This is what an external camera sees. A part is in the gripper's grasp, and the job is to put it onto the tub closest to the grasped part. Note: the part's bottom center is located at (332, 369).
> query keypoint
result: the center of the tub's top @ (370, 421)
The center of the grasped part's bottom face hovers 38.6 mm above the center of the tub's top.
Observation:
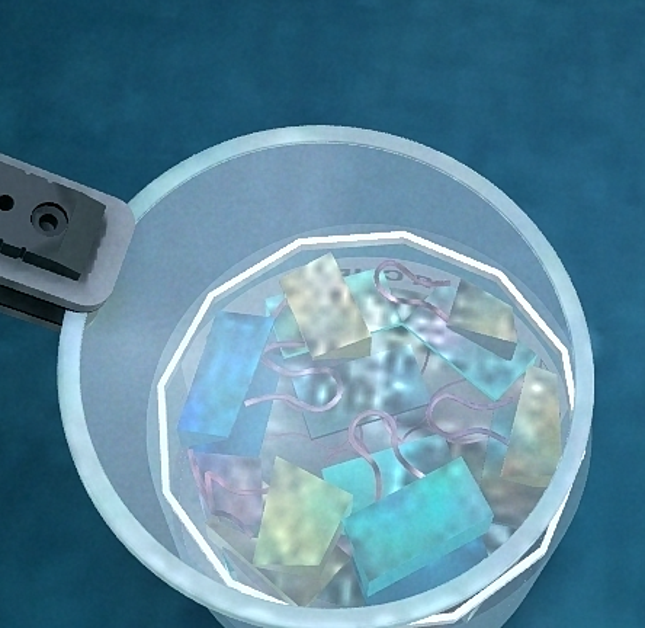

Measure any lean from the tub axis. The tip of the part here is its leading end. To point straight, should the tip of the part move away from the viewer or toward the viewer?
toward
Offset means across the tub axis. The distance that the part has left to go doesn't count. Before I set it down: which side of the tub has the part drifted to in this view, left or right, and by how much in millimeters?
Left, 8.6 millimeters
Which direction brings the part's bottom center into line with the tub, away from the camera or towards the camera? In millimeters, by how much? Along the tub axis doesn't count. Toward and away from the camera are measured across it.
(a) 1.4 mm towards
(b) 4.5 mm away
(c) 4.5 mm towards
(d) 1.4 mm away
b
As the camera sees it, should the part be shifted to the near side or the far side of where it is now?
the far side
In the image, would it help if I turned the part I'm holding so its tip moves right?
Yes
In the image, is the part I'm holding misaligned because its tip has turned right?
No
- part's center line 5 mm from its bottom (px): (334, 361)
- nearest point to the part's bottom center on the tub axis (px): (378, 351)
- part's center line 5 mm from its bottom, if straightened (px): (333, 359)
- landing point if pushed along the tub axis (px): (329, 438)
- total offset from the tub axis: 9.8 mm
